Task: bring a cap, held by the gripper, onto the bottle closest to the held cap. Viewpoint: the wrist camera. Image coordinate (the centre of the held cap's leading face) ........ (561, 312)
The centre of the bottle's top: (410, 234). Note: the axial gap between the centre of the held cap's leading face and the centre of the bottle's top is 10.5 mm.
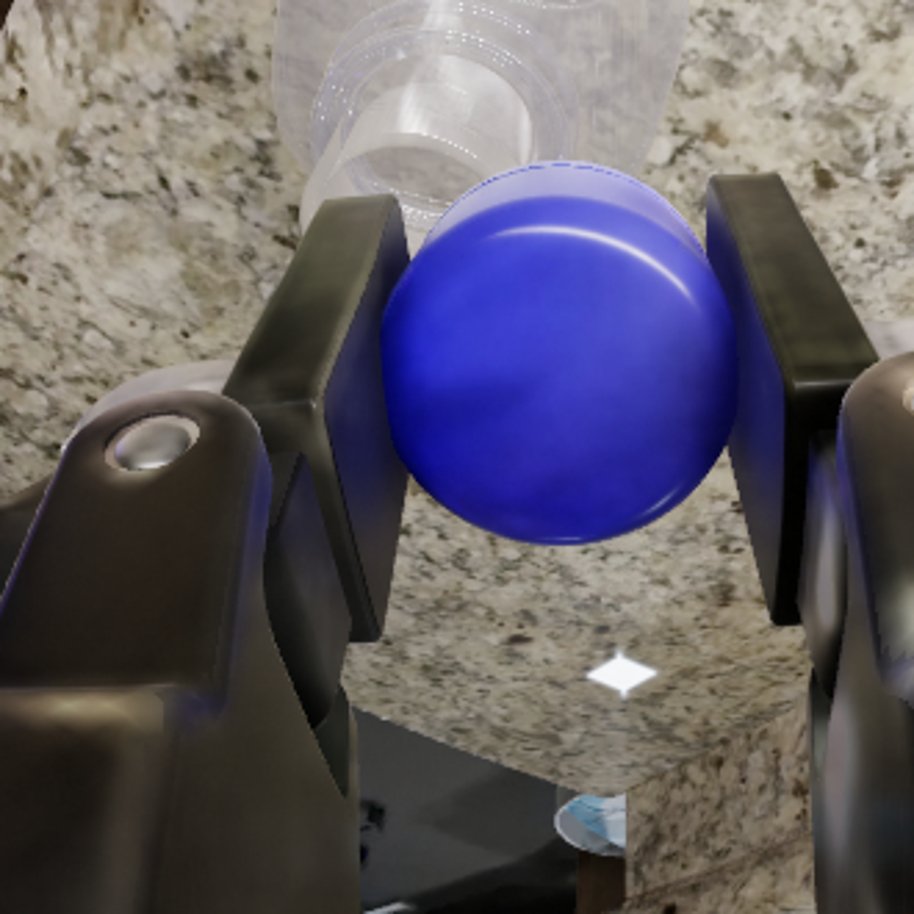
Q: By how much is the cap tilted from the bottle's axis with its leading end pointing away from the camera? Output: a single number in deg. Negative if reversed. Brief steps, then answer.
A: Leading end at (561, 312)
20 mm back along its center line: (557, 379)
If it were straight, that would be at (550, 457)
The difference has a component of 66.1 px toward the camera
At about 8.67 px/mm, that's 66.1 / 8.67 = 7.6 mm
Its rear end leans asin(7.6 / 20) = 22° that way, so its leading end points away from the camera
Answer: +22

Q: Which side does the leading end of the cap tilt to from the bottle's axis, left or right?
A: right
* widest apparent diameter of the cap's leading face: 304 px
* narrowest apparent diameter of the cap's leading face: 292 px
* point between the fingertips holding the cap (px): (556, 283)
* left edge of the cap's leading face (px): (412, 280)
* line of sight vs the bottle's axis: 35°
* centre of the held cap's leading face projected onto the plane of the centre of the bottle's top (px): (566, 253)
